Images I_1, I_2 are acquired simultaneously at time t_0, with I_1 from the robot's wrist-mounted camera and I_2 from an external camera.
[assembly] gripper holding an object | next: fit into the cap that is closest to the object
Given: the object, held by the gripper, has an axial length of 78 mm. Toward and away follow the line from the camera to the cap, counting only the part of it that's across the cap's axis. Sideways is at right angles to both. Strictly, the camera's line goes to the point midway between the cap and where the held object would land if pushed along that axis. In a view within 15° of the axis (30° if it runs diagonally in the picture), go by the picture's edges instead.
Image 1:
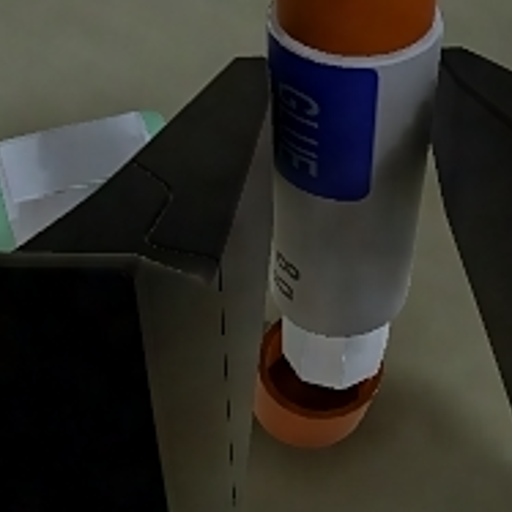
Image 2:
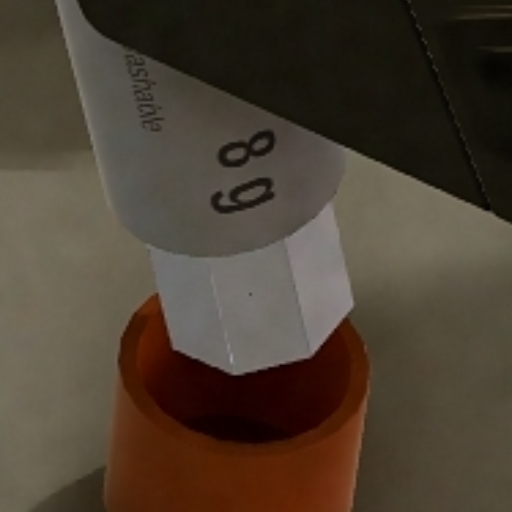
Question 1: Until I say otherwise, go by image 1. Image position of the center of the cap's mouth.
(320, 361)
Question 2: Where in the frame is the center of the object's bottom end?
(334, 347)
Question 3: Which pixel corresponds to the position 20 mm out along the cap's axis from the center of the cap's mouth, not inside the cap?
(337, 313)
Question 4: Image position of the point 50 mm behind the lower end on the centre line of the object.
(350, 113)
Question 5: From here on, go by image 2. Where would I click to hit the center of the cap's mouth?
(244, 363)
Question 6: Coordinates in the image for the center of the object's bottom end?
(256, 299)
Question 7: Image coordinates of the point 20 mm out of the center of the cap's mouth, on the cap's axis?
(265, 200)
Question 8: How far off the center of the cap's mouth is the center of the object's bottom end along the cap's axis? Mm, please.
6.4 mm
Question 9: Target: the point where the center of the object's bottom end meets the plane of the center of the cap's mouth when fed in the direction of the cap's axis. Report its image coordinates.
(250, 350)
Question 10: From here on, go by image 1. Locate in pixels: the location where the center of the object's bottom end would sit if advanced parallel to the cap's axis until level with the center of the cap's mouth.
(329, 361)
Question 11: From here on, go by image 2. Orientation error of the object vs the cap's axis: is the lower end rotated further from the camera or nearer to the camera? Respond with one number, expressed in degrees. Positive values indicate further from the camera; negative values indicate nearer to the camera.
2
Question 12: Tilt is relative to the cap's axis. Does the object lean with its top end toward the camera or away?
toward
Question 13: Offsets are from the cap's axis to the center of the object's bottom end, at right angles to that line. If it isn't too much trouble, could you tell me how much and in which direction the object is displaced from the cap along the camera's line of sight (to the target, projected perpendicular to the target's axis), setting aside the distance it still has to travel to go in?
1.5 mm away from the camera
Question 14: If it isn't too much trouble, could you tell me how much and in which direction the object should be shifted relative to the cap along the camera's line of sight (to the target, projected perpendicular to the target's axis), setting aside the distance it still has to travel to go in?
1.5 mm toward the camera
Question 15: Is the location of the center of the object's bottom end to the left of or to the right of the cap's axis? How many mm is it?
Right, 0.3 mm
